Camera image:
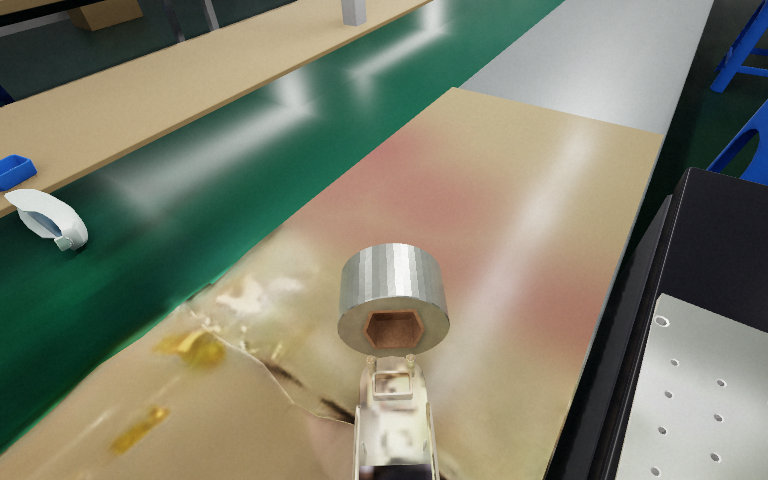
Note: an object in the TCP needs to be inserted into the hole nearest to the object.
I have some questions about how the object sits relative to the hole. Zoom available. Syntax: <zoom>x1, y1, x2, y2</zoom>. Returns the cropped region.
<zoom>160, 110, 530, 480</zoom>
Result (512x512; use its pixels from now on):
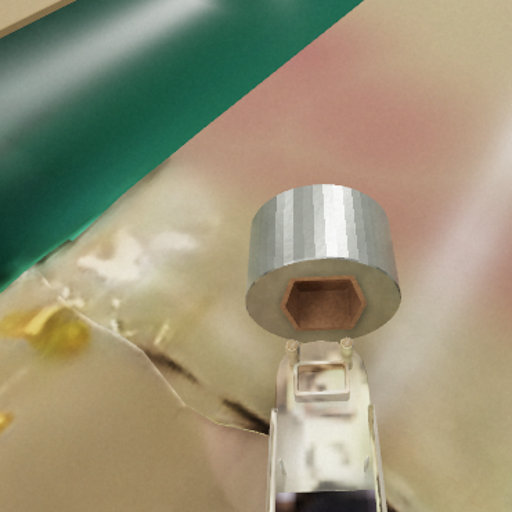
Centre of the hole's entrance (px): (323, 305)
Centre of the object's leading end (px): (320, 342)
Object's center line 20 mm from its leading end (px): (322, 404)
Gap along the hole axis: 27.5 mm
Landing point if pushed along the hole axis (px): (317, 271)
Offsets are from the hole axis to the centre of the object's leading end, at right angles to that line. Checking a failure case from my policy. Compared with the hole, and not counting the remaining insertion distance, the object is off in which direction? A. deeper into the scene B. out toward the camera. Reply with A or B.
B
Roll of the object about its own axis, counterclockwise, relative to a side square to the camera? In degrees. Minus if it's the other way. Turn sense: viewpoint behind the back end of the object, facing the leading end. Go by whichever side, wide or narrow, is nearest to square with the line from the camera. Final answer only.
1
